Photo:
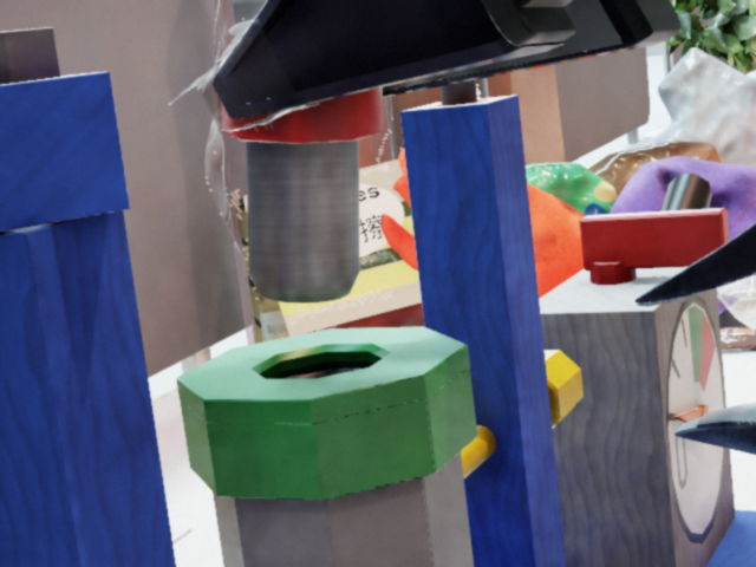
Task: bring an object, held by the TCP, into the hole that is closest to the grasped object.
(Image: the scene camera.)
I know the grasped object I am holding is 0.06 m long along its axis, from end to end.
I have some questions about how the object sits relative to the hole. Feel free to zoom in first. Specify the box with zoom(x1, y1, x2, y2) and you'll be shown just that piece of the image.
zoom(130, 110, 490, 470)
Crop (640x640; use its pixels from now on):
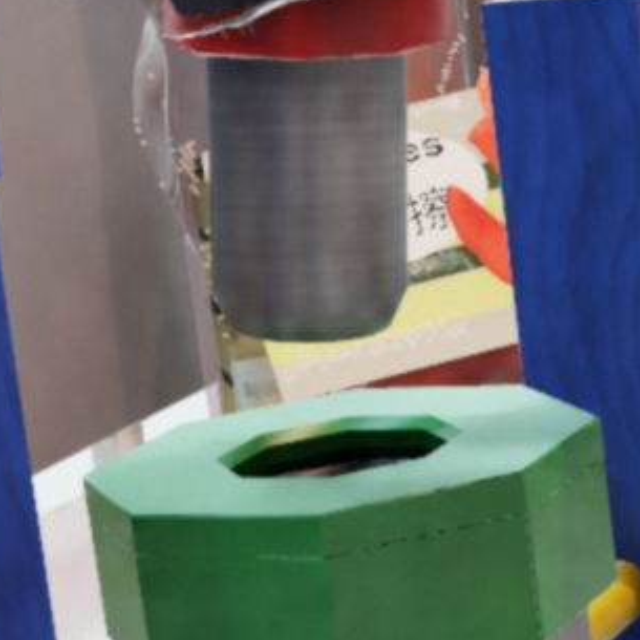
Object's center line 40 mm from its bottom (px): (305, 11)
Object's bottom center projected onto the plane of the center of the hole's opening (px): (326, 447)
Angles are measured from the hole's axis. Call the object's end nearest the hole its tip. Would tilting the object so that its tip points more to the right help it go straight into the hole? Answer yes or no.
yes
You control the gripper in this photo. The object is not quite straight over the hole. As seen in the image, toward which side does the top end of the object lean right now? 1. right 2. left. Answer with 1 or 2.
1
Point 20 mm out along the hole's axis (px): (318, 295)
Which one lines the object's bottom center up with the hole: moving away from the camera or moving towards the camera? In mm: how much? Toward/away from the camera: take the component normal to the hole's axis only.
Towards, 1.3 mm
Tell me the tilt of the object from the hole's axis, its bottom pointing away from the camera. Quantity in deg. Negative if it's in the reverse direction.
3.0
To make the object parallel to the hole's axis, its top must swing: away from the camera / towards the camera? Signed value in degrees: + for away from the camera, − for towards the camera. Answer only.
3.0
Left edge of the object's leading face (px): (224, 326)
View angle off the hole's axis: 77.5°
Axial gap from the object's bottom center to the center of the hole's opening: 16.1 mm
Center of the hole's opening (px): (338, 447)
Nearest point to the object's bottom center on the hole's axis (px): (322, 325)
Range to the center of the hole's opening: 34.1 cm
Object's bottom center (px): (310, 325)
